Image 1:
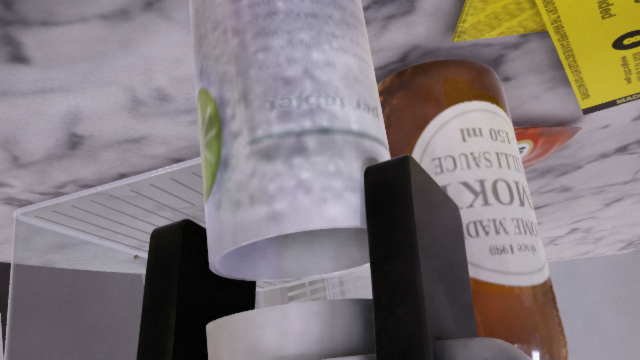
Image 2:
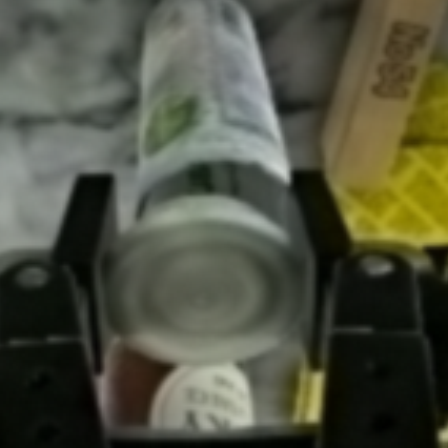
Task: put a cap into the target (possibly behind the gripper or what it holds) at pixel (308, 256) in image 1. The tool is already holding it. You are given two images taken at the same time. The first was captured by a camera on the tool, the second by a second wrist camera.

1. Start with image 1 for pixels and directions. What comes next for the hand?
Shift the cap 0.0026 m right and 0.0023 m towards the camera. Then slide it straight in.
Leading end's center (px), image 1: [298, 316]
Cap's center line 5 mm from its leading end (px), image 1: [302, 350]
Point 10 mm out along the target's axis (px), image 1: [316, 322]
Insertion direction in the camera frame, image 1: [-0.13, -0.93, 0.35]
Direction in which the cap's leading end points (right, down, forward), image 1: [-0.13, -0.94, 0.32]
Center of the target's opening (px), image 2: [218, 223]
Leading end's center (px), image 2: [201, 256]
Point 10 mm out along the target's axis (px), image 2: [222, 258]
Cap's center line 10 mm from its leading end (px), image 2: [203, 296]
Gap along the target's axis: 0.0085 m
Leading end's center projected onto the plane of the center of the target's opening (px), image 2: [199, 227]
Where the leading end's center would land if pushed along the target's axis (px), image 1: [291, 261]
